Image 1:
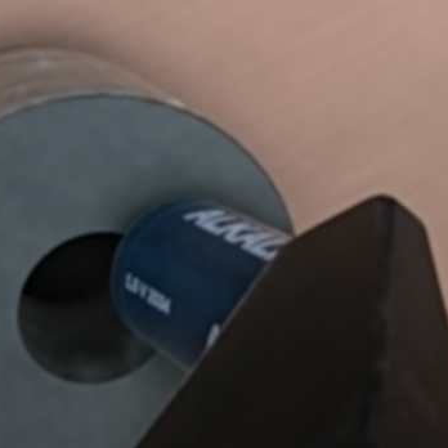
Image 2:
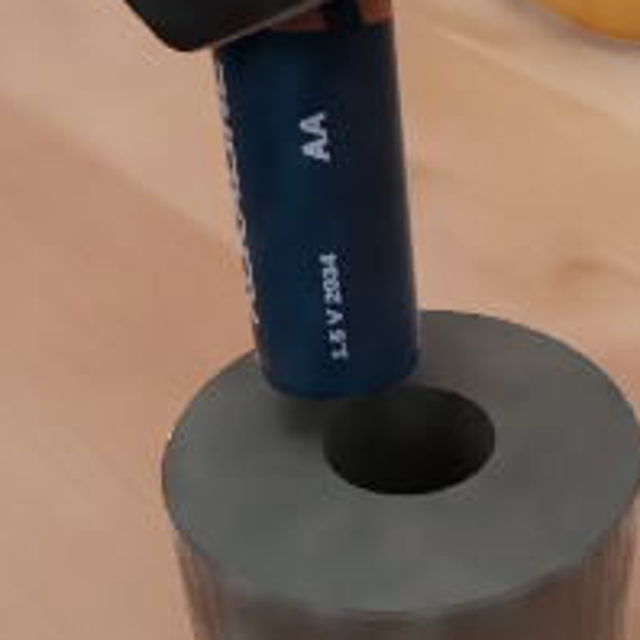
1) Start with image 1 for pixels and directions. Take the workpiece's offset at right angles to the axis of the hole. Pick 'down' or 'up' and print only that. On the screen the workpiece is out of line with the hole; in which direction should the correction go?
down

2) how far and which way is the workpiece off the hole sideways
7.2 mm right

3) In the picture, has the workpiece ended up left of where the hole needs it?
No

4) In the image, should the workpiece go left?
Yes

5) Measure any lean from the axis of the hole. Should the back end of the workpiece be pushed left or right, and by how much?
Left, 12°

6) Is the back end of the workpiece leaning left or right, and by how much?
Right, 12°
